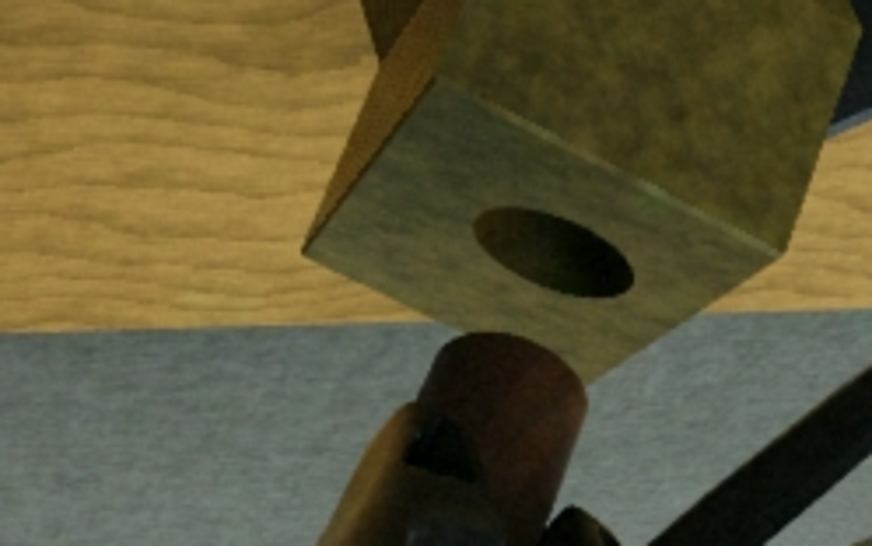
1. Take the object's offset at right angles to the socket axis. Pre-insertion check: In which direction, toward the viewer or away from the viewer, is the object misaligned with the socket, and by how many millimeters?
Toward the viewer, 5.4 mm
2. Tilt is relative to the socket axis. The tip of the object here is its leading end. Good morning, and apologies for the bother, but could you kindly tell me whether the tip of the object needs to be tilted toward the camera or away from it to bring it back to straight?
Toward
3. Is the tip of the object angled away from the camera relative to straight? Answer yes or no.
yes
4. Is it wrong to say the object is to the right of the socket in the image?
No
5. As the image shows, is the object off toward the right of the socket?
Yes
